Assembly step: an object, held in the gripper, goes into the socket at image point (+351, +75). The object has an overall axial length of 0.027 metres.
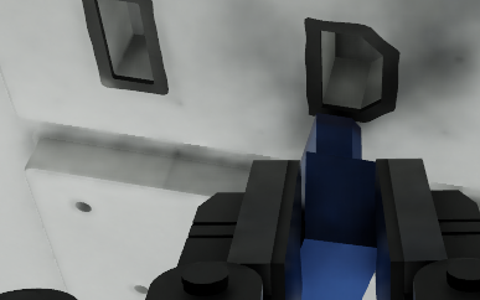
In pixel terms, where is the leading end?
(328,148)
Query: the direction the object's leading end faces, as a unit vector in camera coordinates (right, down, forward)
[-0.04, -0.71, 0.70]
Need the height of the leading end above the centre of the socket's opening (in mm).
3.4 mm
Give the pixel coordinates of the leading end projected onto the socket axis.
(347,91)
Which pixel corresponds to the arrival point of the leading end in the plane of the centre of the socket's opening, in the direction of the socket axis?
(332,133)
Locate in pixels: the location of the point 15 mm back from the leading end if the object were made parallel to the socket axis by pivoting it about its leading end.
(309,222)
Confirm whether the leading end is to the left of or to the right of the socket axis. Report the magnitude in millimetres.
Left, 0.5 mm
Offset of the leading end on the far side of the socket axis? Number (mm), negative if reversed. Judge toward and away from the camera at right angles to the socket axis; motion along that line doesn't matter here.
15.7
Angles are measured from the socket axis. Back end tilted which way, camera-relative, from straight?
Toward the camera.
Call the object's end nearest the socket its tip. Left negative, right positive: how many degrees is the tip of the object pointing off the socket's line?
-11°
